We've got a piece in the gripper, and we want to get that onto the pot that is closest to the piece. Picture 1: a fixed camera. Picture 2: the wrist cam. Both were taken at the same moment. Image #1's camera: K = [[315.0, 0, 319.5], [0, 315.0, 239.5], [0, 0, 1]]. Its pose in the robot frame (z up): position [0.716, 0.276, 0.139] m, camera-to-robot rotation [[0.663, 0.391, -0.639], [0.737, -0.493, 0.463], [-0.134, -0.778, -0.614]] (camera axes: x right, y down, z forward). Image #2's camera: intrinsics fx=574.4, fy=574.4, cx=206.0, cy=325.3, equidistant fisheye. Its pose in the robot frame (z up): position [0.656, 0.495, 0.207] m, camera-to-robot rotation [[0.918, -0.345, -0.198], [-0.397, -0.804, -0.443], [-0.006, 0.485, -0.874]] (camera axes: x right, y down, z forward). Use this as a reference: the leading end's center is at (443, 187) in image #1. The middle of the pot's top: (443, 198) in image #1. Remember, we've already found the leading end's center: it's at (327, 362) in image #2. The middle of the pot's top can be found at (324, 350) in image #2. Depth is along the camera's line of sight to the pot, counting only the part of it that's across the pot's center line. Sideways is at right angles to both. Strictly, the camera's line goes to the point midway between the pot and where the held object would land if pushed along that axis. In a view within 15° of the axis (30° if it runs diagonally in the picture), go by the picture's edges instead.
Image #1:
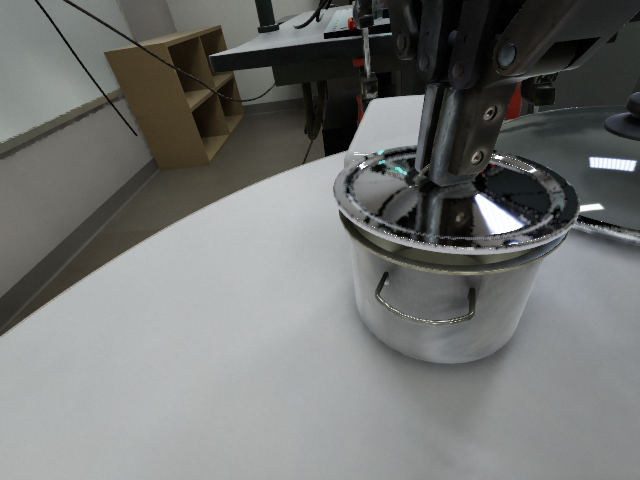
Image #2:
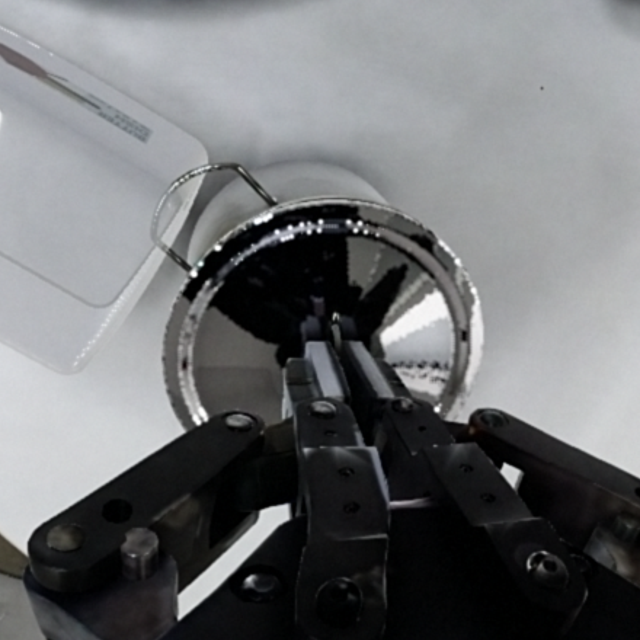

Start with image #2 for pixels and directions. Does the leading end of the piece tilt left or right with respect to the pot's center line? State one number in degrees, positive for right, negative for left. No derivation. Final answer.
0
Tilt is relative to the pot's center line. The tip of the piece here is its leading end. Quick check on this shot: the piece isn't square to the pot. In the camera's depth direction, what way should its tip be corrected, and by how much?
Toward the camera, 4°
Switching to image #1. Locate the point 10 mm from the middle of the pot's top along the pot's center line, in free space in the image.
(445, 179)
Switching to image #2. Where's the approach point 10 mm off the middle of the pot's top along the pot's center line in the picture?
(330, 367)
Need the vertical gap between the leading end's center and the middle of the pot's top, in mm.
6
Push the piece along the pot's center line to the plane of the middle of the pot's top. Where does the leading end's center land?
(324, 352)
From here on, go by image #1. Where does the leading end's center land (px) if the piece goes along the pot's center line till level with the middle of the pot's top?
(441, 198)
